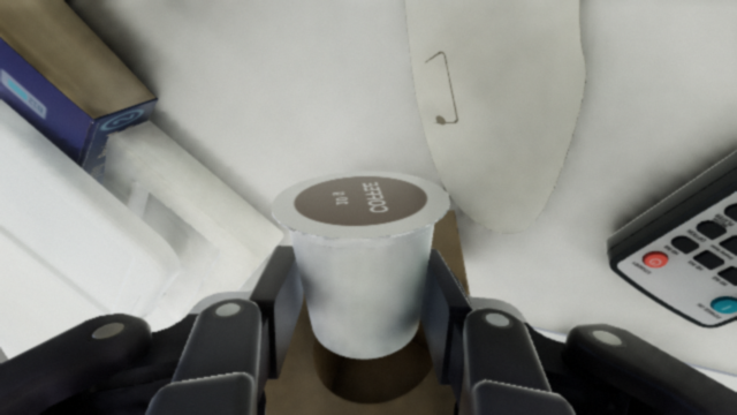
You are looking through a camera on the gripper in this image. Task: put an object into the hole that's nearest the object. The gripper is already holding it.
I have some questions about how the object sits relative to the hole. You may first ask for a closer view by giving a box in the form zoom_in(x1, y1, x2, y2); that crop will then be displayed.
zoom_in(260, 95, 580, 415)
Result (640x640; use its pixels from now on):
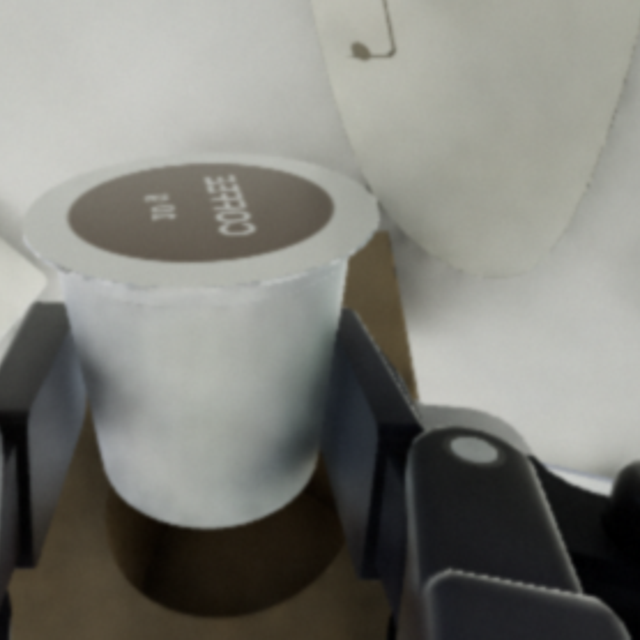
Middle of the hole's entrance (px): (228, 489)
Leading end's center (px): (210, 444)
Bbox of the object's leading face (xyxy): [103, 380, 318, 531]
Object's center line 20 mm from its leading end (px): (206, 346)
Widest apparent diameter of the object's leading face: 216 px
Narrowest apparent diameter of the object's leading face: 151 px
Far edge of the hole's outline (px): (204, 401)
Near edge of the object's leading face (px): (234, 529)
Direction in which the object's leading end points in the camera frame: [0.03, 0.92, 0.39]
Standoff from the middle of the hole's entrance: 5.1 mm
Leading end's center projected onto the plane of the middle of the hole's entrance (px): (216, 464)
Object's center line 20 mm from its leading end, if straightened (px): (187, 358)
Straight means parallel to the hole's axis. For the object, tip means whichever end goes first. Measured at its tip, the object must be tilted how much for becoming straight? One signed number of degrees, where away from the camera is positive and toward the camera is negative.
+6°
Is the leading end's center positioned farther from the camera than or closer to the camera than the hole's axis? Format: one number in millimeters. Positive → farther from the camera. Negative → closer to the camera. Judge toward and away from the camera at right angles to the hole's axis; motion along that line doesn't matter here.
5.7
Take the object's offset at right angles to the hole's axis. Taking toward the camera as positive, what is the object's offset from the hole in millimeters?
-5.7 mm
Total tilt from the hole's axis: 11°
